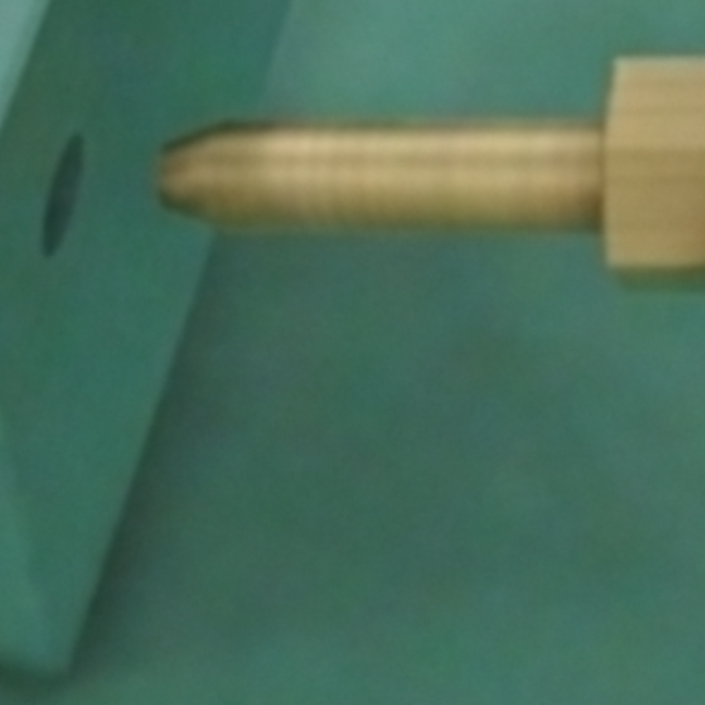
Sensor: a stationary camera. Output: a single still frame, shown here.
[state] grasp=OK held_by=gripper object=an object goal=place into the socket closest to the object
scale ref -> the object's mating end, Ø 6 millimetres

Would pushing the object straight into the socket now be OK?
No. Tilt the object's tail end 13 deg toward the bottom of the picture and 9 deg further from the camera, pivoting on its leading end. Shift the object 2.3 mm toward the bottom of the picture and 1.6 mm nearer to the camera. Then guide it straight in.
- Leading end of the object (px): x=166, y=176
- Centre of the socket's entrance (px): x=63, y=195
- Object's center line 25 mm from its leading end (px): x=626, y=177
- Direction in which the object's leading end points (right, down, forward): [-0.97, -0.01, 0.24]
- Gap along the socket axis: 4.9 mm
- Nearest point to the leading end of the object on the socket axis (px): x=150, y=217
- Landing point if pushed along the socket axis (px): x=80, y=154
